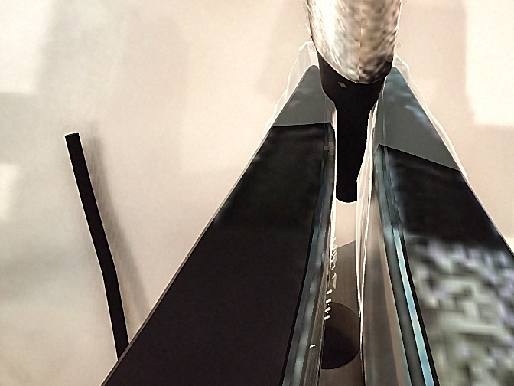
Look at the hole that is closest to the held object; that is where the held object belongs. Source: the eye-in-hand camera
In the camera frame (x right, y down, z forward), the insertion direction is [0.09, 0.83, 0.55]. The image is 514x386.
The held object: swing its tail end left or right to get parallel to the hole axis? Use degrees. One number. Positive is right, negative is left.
-2

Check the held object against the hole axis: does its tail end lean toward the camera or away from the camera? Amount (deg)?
toward, 17°

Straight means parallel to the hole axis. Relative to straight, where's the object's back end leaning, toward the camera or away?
It's leaning toward the camera.

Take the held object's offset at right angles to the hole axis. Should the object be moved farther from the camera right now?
No

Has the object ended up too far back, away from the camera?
Yes

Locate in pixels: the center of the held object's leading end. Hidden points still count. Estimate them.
[347, 189]

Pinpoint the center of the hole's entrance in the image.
[326, 333]

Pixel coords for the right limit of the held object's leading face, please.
[364, 187]

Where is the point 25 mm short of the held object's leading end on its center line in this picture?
[350, 47]

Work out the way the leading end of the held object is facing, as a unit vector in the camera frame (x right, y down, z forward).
[0.03, 0.64, 0.77]

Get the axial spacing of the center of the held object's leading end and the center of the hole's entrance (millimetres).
19.6 mm

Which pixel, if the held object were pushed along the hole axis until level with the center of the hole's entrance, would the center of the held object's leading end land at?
[356, 285]
